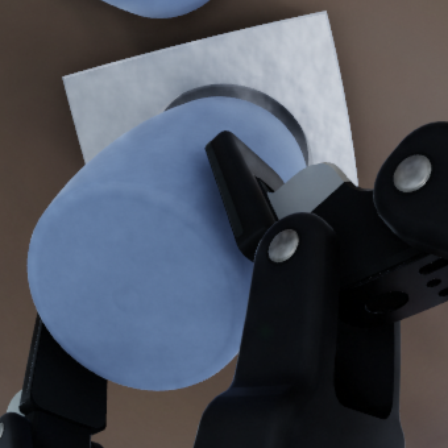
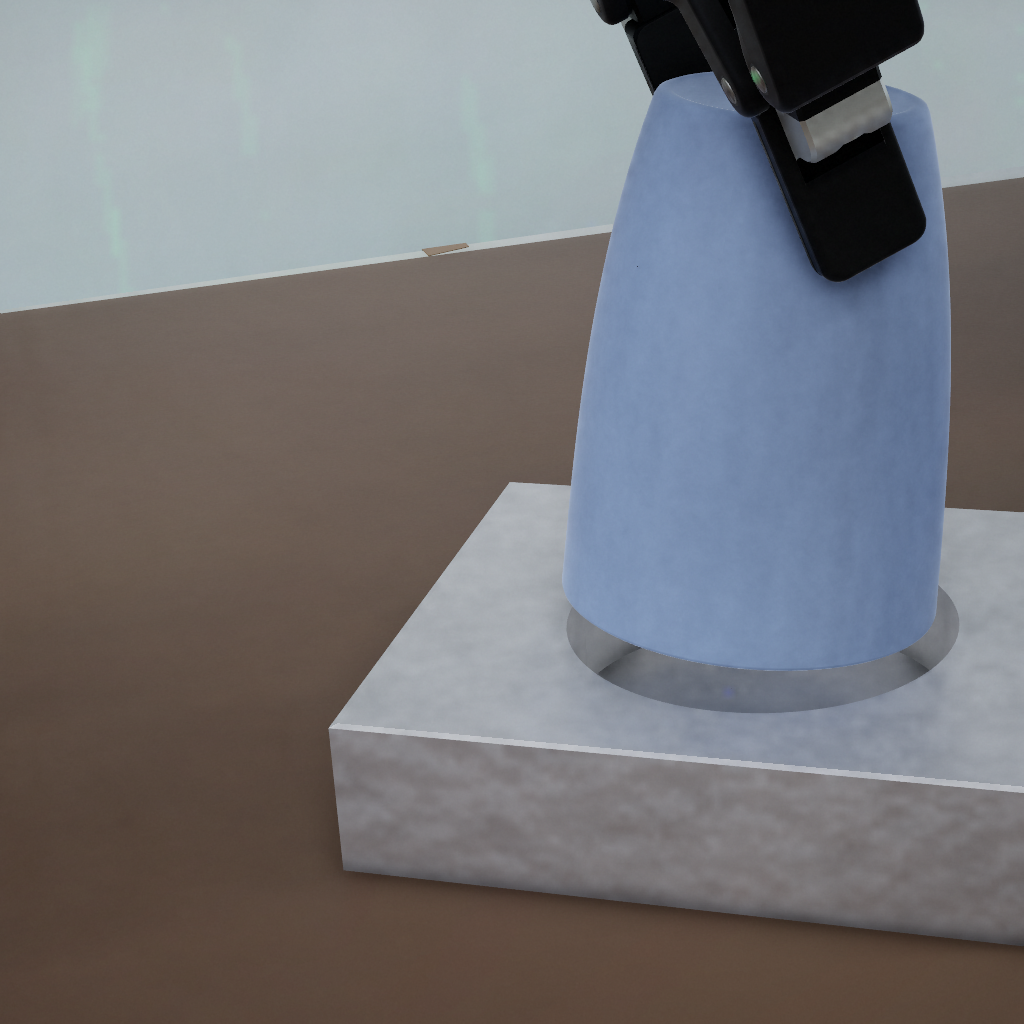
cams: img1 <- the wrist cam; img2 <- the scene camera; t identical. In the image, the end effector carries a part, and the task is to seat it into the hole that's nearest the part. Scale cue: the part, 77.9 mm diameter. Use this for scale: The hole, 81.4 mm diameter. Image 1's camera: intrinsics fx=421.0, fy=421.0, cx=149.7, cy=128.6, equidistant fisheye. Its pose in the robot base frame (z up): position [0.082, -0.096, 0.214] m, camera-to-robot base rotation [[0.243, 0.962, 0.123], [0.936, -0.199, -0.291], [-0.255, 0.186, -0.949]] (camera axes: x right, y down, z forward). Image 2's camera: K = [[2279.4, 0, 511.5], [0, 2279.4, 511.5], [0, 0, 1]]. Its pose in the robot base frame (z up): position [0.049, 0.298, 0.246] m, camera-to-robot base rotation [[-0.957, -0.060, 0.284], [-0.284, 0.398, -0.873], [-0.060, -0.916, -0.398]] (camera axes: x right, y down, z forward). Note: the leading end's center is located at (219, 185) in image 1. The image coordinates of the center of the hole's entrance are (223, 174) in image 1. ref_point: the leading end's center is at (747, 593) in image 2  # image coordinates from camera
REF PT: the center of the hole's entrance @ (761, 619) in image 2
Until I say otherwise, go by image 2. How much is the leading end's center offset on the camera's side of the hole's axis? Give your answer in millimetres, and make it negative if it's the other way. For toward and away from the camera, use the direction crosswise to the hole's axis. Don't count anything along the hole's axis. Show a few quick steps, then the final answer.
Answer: Image 2: leading end at (747, 593), hole at (761, 619)
Image 1: leading end at (219, 185), hole at (223, 174)
Let g be the gap along the axis, d the offset away from image 2's camera, and s the offset to the right in image 2
s ≈ -2.7 mm
In image 2 it looks 5.4 mm out along the axis: 0.9 g + 0.44 d = 5.4
In image 1 it looks -0.2 mm across the axis (right is positive): -0.77 d - 0.64 s = -0.2
Solving: g = 4.8 mm, d = 2.5 mm
So: -2.5
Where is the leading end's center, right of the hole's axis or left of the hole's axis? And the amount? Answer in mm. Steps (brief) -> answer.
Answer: Leading end at (747, 593), hole at (761, 619)
Gap along the axis ≈ 4.8 mm
Pushed straight in, it lands at (748, 614)
Its miss has a component of 12.8 px left
Scale that way ≈ 4.8 px/mm
Offset = 12.8 / 4.8 = 2.7 mm
So: left, 2.7 mm
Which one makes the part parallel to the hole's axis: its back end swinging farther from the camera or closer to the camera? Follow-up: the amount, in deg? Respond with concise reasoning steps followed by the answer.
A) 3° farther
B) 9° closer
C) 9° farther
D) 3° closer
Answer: Leading end at (747, 593)
50 mm back along its center line: (767, 365)
If it were straight, that would be at (742, 368)
The difference has a component of 4.6 px farther from the camera
At about 1.71 px/mm, that's 4.6 / 1.71 = 2.7 mm
Its back end leans asin(2.7 / 50) = 3° that way, so its leading end points closer to the camera
So: D
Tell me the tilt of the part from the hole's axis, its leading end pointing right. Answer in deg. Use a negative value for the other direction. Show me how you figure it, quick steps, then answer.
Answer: Leading end at (747, 593)
50 mm back along its center line: (767, 365)
If it were straight, that would be at (742, 368)
The difference has a component of 25.2 px right
At about 5.0 px/mm, that's 25.2 / 5.0 = 5.0 mm
Its back end leans asin(5.0 / 50) = 6° that way, so its leading end points left
So: -6
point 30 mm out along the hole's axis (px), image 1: (216, 197)
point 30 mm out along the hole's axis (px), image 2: (758, 487)
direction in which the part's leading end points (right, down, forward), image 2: [-0.04, 0.93, 0.36]
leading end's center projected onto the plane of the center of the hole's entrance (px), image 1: (220, 181)
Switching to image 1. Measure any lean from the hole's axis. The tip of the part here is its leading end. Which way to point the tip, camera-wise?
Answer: Toward the camera.
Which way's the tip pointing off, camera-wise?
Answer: Away from the camera.
